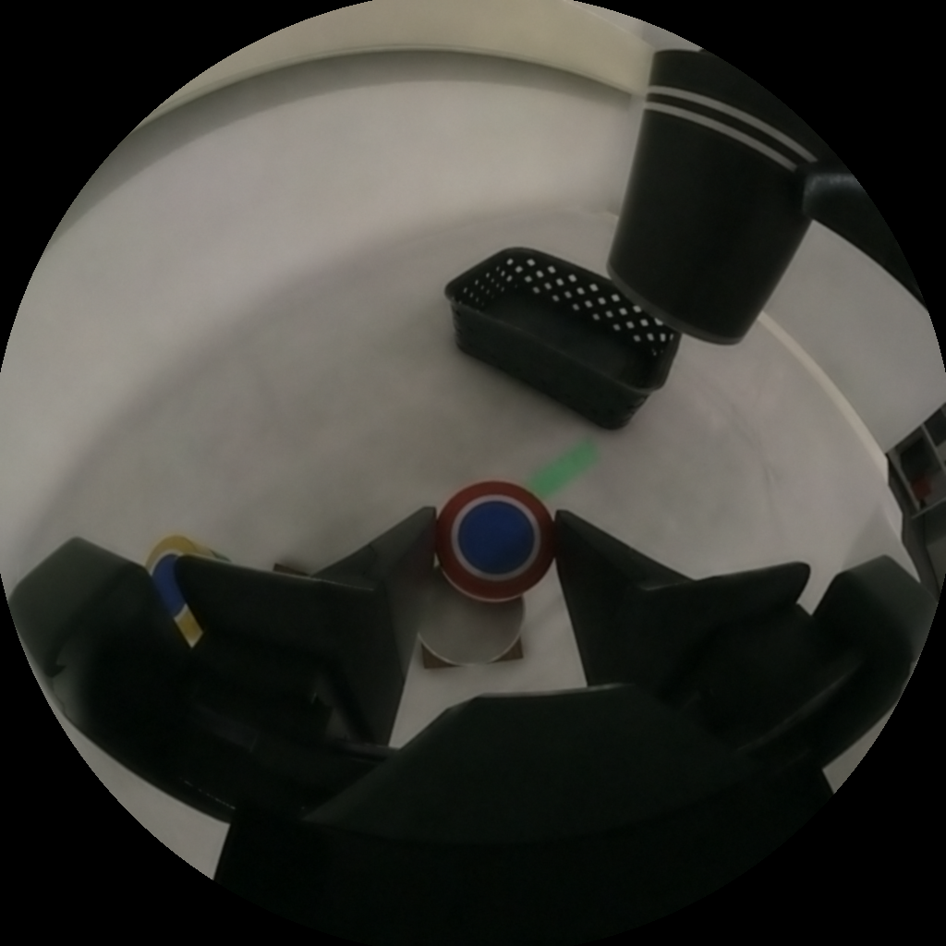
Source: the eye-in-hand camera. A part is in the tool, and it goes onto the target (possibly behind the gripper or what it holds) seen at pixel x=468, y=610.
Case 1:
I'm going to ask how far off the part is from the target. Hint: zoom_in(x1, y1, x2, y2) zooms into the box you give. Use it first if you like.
zoom_in(300, 390, 670, 760)
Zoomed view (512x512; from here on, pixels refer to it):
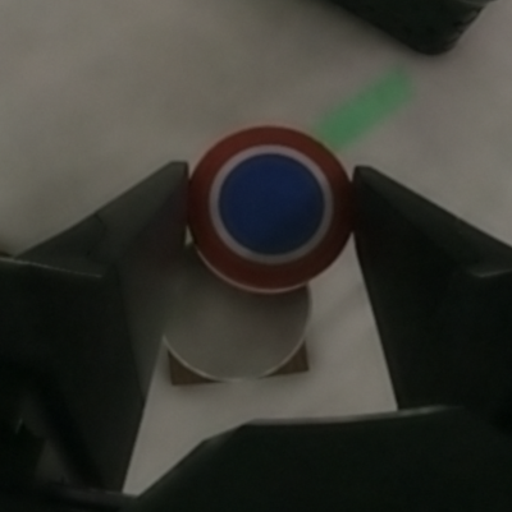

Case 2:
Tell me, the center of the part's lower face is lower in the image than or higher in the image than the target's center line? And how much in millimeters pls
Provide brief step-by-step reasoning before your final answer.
Lower end at [267, 215], target at [233, 304]
Gap along the axis ≈ 1.6 mm
Pushed straight on, it lands at [267, 217]
Its miss has a component of 87.4 px toward the top of the picture
Scale that way ≈ 3.81 px/mm
Offset = 87.4 / 3.81 = 22.9 mm
Answer: 22.9 mm higher

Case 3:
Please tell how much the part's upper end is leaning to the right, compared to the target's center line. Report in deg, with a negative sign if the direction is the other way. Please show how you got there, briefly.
Lower end at [267, 215]
10 mm back along its center line: [270, 205]
If it were straight, that would be at [270, 205]
The difference has a component of 0.3 px to the right
At about 4.18 px/mm, that's 0.3 / 4.18 = 0.1 mm
Its upper end leans asin(0.1 / 10) = 1° that way, so its lower end points to the left
Answer: 1

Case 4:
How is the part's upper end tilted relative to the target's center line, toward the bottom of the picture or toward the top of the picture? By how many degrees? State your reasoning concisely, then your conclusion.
Lower end at [267, 215]
10 mm back along its center line: [270, 205]
If it were straight, that would be at [270, 205]
The difference has a component of 0.1 px toward the bottom of the picture
At about 4.01 px/mm, that's 0.1 / 4.01 = 0.0 mm
Its upper end leans asin(0.0 / 10) = 0° that way
Answer: 0°

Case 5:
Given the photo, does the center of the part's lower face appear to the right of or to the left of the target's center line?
right

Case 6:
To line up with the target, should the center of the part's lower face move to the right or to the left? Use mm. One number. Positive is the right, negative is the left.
-8.7

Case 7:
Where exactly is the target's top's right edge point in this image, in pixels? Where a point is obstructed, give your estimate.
[313, 303]

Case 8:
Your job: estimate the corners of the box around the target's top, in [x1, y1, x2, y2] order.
[154, 228, 313, 382]

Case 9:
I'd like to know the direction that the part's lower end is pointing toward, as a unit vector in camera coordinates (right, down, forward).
[-0.02, 0.44, 0.90]

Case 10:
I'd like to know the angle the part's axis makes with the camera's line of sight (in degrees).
15

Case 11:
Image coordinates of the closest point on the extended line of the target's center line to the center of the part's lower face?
[233, 304]
